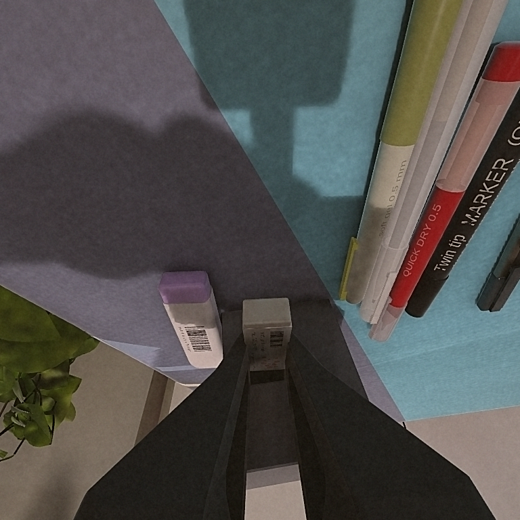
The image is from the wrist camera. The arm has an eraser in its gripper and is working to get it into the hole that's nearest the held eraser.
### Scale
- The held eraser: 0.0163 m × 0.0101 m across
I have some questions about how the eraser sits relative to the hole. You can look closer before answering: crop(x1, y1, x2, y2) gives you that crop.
crop(190, 260, 350, 420)
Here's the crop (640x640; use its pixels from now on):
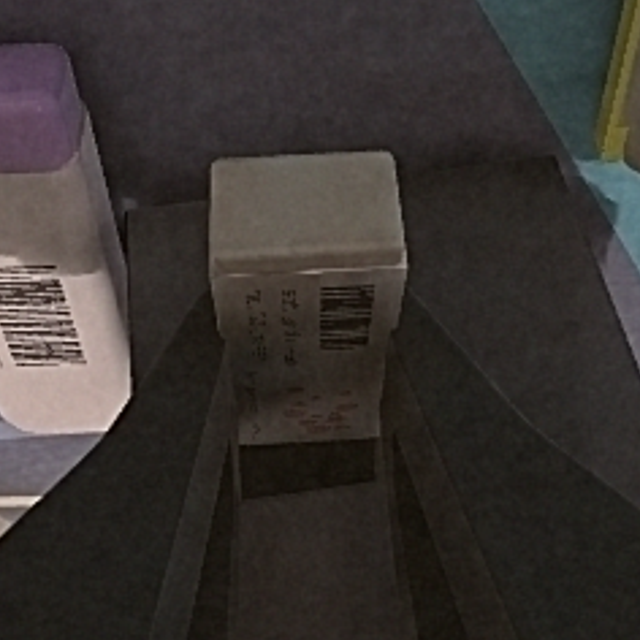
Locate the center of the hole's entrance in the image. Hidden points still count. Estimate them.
[311, 433]
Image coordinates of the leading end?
[305, 402]
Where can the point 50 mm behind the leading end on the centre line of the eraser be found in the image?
[305, 206]
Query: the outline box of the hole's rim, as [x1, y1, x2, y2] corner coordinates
[225, 369, 403, 501]
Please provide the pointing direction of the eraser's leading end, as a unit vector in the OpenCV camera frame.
[0.02, 0.62, 0.79]
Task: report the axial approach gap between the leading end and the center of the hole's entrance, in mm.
3.5 mm
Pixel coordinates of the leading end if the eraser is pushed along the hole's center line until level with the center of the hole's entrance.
[306, 415]
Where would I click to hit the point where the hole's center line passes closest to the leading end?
[311, 420]
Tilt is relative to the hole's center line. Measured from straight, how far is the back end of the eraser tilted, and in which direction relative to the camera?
7.5°, toward the camera
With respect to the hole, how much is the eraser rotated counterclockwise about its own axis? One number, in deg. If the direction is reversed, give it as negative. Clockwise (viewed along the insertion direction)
-5.1
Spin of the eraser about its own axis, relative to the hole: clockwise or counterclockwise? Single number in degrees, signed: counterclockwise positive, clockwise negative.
-5.1
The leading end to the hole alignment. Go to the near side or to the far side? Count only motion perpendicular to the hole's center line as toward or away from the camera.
Near side
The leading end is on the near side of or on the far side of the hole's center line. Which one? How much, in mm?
Far side, 2.1 mm
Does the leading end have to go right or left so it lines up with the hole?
Right
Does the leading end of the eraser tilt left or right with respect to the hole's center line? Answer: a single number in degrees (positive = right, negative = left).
-0.7
